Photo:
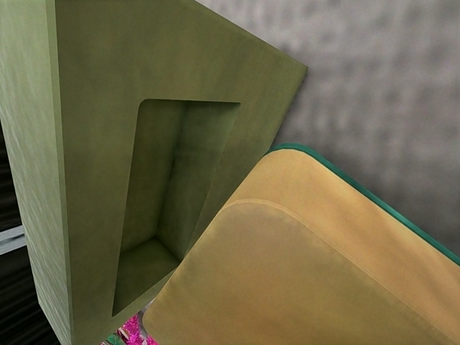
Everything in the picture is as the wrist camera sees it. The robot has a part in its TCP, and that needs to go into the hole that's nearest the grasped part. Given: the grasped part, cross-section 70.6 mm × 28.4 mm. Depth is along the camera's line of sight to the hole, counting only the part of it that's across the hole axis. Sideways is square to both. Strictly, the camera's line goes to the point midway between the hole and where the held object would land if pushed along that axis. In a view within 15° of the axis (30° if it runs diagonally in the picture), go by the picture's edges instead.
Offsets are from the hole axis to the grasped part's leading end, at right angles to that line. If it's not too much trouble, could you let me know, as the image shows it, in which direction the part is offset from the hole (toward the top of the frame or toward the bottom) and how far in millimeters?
Toward the top of the frame, 1 mm
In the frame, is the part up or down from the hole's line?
It's up from the line in the frame.
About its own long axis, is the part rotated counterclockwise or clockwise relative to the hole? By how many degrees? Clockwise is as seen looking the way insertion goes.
counterclockwise, 3°
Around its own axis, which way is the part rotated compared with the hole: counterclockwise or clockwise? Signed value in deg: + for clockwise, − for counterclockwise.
-3
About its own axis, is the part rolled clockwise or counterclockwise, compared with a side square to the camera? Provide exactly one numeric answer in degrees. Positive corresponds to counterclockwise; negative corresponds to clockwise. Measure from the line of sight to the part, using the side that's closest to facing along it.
-36
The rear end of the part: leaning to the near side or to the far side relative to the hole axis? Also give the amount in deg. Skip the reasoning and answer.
far side, 16°
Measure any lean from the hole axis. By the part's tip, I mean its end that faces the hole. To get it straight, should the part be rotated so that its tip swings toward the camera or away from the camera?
Away from the camera
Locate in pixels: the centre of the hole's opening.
(170, 220)
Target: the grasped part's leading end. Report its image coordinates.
(198, 240)
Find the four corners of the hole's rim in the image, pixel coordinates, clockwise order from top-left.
(139, 98), (241, 102), (181, 263), (111, 318)
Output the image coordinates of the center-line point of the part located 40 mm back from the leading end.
(316, 336)
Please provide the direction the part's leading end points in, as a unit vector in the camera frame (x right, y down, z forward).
[-0.79, -0.60, 0.09]
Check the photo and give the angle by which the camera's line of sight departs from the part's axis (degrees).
89°
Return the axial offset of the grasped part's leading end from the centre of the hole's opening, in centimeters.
1.1 cm
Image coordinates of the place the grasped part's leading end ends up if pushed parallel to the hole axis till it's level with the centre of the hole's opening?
(173, 217)
